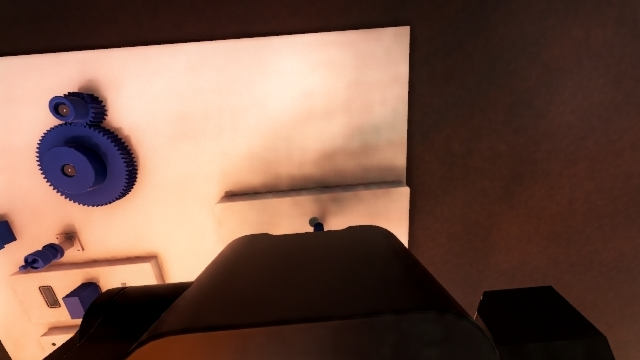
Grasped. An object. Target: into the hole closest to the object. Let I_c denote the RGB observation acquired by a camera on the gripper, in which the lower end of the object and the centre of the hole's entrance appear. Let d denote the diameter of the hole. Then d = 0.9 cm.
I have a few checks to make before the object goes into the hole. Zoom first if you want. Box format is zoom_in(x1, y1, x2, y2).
zoom_in(270, 180, 370, 280)
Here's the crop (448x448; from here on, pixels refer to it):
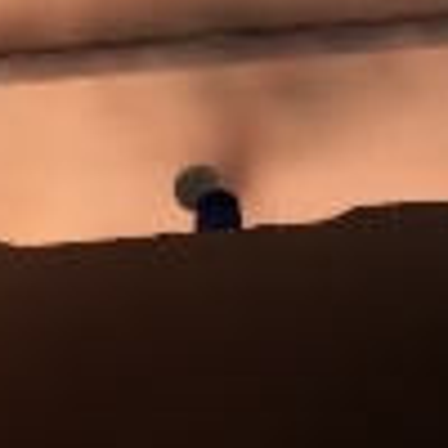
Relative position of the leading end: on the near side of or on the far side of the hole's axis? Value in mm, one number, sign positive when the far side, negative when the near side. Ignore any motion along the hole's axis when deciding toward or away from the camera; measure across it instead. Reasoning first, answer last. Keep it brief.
Leading end at [217, 208], hole at [199, 189]
Gap along the axis ≈ 0.1 mm
Pushed straight in, it lands at [217, 208]
Its miss has a component of 20.2 px to the far side
Scale that way ≈ 5.15 px/mm
Offset = 20.2 / 5.15 = 3.9 mm
So: 3.9
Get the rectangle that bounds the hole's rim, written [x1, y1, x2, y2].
[174, 165, 224, 212]
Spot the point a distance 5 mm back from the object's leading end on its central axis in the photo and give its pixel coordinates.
[218, 222]
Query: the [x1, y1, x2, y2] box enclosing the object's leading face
[194, 187, 240, 229]
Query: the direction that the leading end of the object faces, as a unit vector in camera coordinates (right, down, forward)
[-0.02, -0.28, 0.96]
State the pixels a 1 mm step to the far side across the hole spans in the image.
5.2
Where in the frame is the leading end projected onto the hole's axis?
[199, 189]
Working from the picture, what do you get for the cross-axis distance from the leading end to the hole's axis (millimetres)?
4.9 mm
